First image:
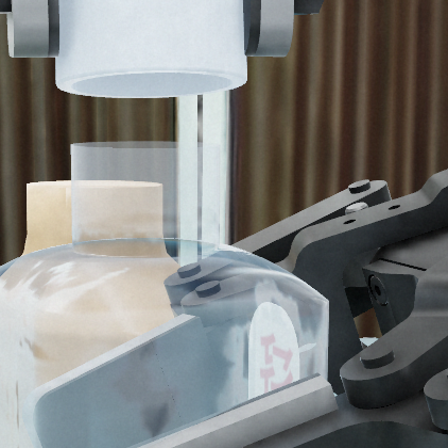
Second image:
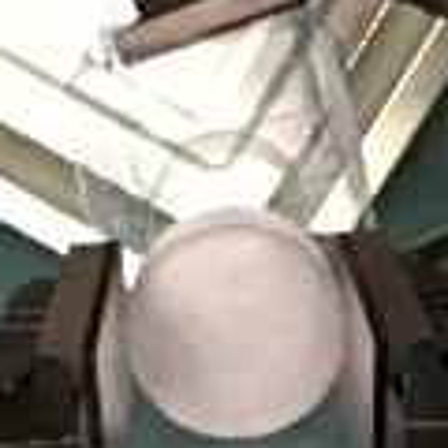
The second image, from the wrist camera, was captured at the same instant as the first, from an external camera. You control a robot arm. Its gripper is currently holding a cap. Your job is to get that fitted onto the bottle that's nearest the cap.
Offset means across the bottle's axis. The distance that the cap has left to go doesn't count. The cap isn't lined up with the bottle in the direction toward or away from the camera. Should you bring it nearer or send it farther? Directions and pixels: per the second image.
Nearer

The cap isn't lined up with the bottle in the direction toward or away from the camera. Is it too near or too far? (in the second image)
Too far

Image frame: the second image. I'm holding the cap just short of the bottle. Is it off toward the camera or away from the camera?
It's off away from the camera.

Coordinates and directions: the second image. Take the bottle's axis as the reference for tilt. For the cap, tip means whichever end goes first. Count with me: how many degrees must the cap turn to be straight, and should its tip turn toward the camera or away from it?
8 degrees, toward the camera.

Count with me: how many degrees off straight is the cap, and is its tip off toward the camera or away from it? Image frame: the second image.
8 degrees, away from the camera.
